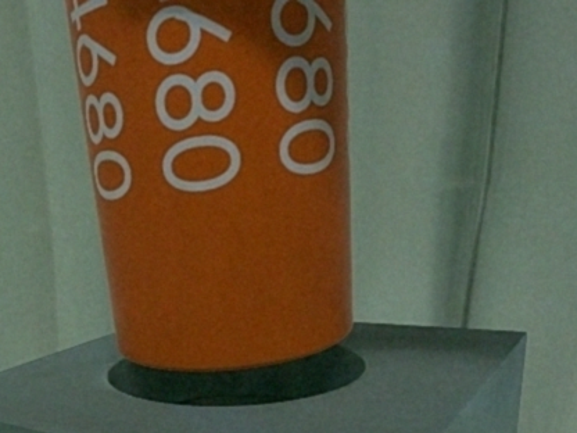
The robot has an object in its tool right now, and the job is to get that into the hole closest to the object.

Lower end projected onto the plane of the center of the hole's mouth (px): (232, 364)
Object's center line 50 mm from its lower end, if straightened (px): (221, 56)
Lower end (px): (231, 333)
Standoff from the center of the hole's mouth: 6.5 mm
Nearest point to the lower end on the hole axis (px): (231, 333)
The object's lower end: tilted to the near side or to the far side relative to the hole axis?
Far side
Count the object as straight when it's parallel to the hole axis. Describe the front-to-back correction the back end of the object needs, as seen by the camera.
Leaning away from the camera
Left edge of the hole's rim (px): (108, 370)
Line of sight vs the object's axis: 74.0 degrees
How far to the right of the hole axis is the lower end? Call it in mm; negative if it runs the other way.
0.1
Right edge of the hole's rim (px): (364, 359)
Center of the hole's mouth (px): (232, 365)
